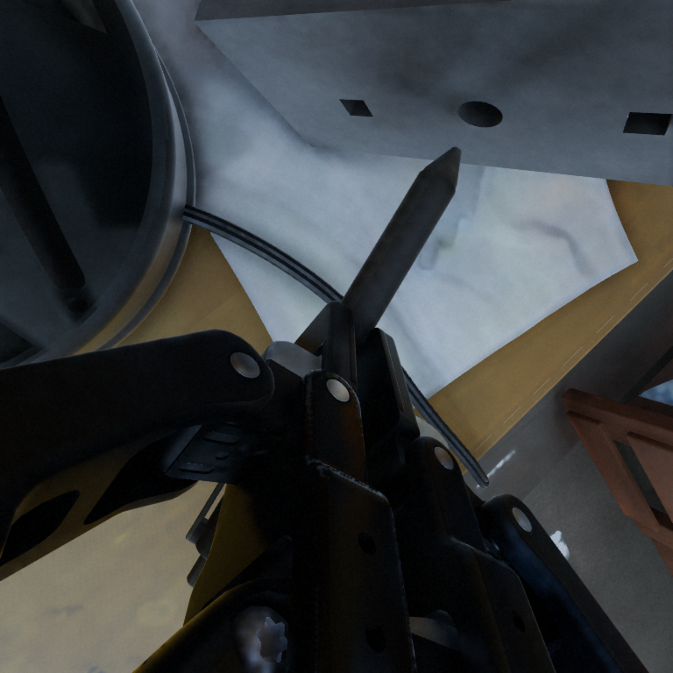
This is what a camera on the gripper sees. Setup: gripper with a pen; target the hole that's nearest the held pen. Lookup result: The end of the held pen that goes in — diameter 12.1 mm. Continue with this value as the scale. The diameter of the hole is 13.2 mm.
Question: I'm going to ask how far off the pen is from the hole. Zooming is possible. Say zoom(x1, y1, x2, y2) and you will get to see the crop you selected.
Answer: zoom(310, 70, 550, 310)
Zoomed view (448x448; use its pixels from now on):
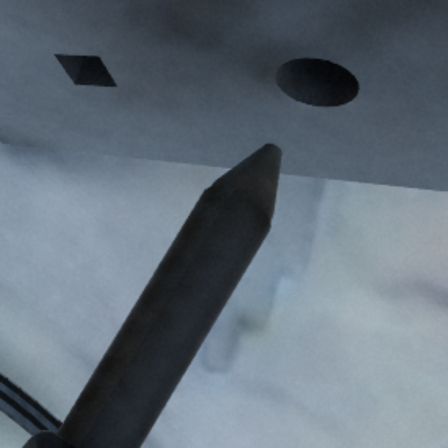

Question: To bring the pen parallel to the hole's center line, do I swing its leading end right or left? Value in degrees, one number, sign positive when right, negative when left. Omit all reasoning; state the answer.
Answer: -12

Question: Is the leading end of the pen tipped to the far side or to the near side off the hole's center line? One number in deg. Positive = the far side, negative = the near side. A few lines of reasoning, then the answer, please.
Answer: If it were straight, the pen would be seen about 65° from end-on
It's seen about 58° from end-on
Its back end leans 65 - 58 = 7° to the near side, so its leading end points to the far side
=> 7

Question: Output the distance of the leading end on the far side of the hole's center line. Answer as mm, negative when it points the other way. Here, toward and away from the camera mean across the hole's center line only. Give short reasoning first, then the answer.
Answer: Leading end at (274, 147), hole at (316, 83)
Gap along the axis ≈ 12.2 mm
Pushed straight in, it lands at (299, 73)
Its miss has a component of 5.6 px to the near side
Scale that way ≈ 3.61 px/mm
Offset = 5.6 / 3.61 = 1.6 mm
=> -1.6

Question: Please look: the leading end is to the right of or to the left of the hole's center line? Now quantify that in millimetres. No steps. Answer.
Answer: left, 3.1 mm

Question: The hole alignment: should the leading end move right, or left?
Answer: right
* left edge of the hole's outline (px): (275, 73)
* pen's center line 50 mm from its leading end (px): (113, 415)
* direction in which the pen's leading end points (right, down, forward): [0.52, -0.85, 0.08]
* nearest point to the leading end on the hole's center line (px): (292, 157)
